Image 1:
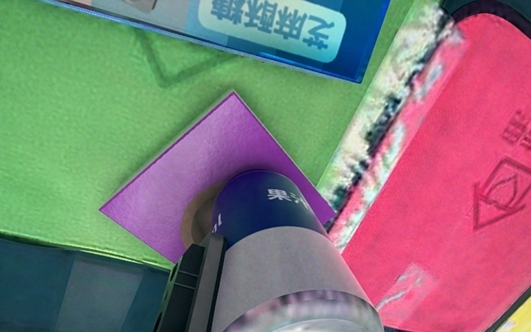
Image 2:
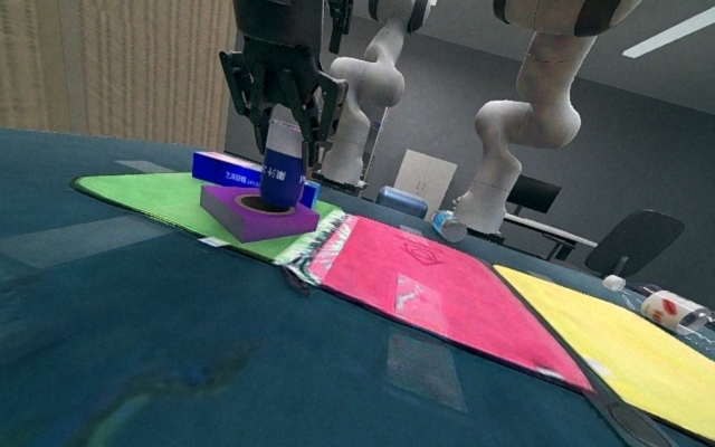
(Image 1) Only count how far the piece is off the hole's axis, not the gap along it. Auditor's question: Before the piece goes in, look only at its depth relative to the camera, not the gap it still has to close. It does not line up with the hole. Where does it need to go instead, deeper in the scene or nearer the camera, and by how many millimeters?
Deeper in the scene, 17.4 mm

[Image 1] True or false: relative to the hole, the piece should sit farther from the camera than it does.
True

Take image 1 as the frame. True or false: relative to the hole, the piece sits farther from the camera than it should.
False

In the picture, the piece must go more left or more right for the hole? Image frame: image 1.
More left

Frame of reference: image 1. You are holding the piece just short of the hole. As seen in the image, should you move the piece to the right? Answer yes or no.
No
